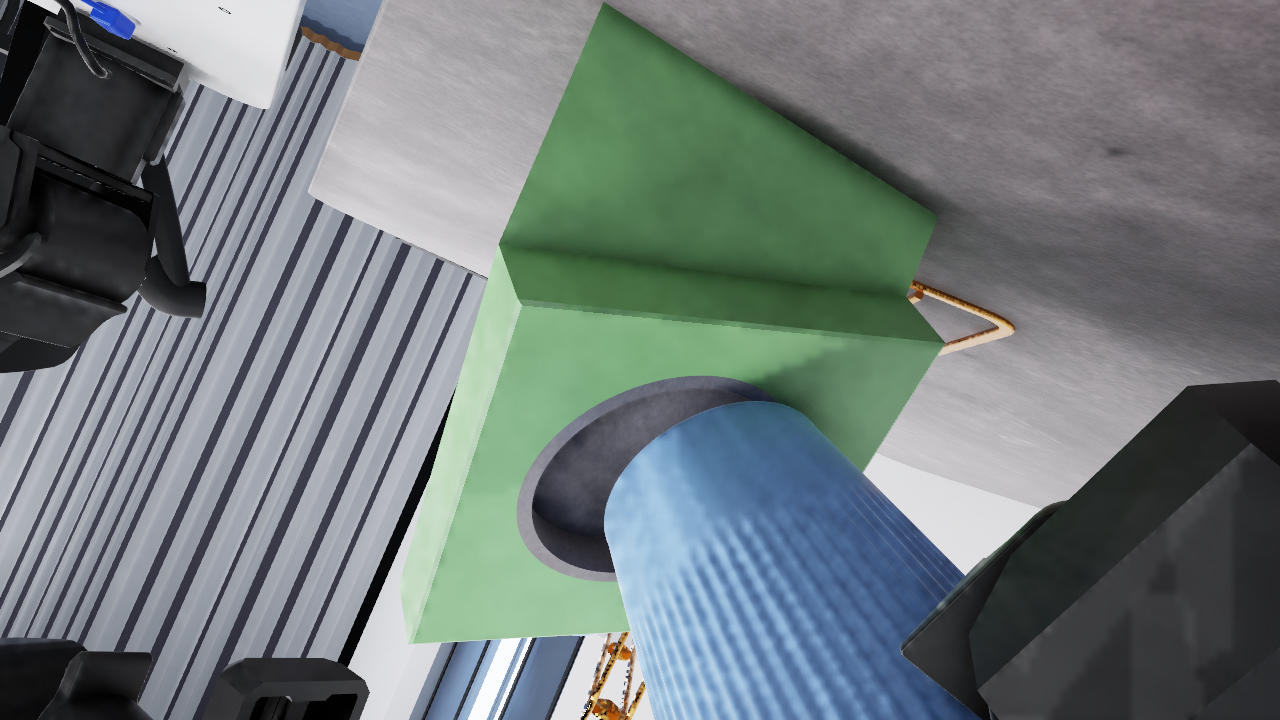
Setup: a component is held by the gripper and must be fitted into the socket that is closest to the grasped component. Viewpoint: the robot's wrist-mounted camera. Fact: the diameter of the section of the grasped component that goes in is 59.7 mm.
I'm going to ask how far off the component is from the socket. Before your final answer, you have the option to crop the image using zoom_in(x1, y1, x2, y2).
zoom_in(410, 100, 1030, 720)
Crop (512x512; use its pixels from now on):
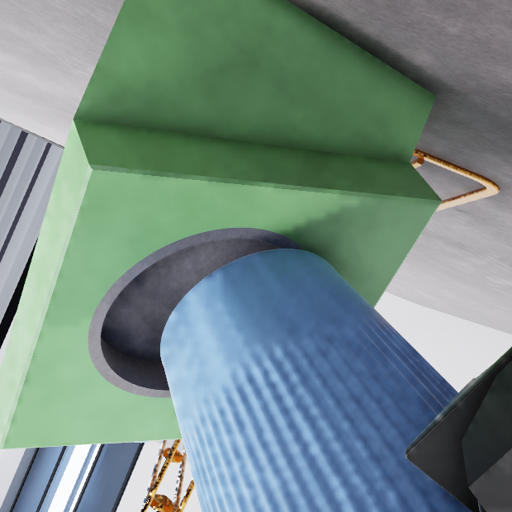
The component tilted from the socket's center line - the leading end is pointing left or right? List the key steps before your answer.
Leading end at (250, 319)
50 mm back along its center line: (331, 460)
If it were straight, that would be at (320, 464)
The difference has a component of 11.3 px right
At about 3.99 px/mm, that's 11.3 / 3.99 = 2.8 mm
Its back end leans asin(2.8 / 50) = 3° that way, so its leading end points left
Answer: Left
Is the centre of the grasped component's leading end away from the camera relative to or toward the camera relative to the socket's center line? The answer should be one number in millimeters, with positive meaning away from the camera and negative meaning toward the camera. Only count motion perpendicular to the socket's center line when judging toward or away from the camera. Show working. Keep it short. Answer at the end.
Leading end at (250, 319), socket at (206, 319)
Gap along the axis ≈ 2.6 mm
Pushed straight in, it lands at (247, 313)
Its miss has a component of 11.1 px away from the camera
Scale that way ≈ 2.11 px/mm
Offset = 11.1 / 2.11 = 5.3 mm
Answer: 5.3
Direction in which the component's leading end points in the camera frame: [-0.35, -0.61, 0.71]
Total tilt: 3°
